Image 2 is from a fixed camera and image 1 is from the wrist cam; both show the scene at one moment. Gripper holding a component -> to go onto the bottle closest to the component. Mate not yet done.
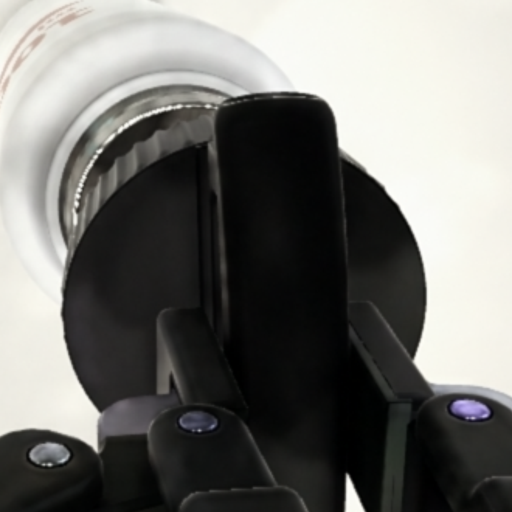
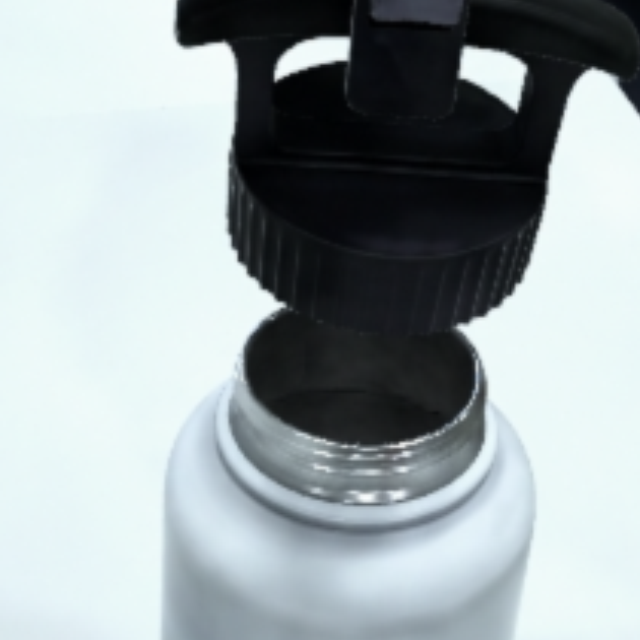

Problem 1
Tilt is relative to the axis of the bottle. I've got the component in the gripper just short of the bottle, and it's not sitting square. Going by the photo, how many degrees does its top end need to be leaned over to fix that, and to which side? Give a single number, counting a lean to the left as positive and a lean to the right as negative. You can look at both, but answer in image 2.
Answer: 3°
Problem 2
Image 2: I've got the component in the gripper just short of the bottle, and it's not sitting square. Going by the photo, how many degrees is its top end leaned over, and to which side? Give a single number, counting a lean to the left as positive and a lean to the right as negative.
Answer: -3°
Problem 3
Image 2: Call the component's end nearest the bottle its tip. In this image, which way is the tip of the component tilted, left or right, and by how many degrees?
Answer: Left, 3 degrees
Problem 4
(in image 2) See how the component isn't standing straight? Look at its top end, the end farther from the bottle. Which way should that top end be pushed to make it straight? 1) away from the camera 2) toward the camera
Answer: 1
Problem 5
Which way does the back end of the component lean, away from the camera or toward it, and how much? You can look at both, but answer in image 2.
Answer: Toward the camera, 6 degrees.
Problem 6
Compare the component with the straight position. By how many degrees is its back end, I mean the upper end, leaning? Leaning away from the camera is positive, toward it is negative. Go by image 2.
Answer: -6°
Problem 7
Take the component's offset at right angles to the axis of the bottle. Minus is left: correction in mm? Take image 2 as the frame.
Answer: -1.2 mm
